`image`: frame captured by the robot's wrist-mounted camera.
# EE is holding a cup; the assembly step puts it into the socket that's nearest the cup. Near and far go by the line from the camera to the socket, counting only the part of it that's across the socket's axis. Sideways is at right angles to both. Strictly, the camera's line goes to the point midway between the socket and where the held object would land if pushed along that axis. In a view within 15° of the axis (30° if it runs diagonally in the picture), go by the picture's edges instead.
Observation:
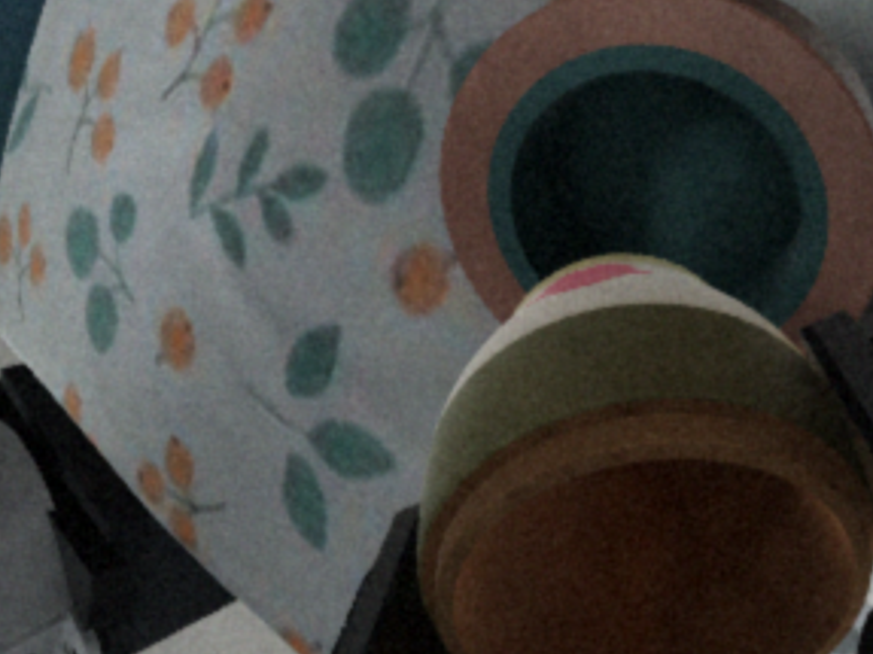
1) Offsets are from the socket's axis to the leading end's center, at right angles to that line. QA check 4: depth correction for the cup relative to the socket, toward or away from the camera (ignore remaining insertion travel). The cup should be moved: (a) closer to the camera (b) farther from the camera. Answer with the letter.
a

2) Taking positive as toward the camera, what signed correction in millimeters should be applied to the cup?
+12 mm

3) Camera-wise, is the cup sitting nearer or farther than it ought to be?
farther

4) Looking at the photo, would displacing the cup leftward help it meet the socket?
Yes

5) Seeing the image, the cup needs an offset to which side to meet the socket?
The left

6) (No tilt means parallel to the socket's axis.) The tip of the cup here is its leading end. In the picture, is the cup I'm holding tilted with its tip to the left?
Yes

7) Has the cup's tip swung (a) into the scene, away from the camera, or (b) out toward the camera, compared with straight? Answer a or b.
a

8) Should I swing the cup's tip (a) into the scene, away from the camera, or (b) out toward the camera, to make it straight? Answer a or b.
b

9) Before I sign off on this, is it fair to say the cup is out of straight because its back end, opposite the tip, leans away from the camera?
No
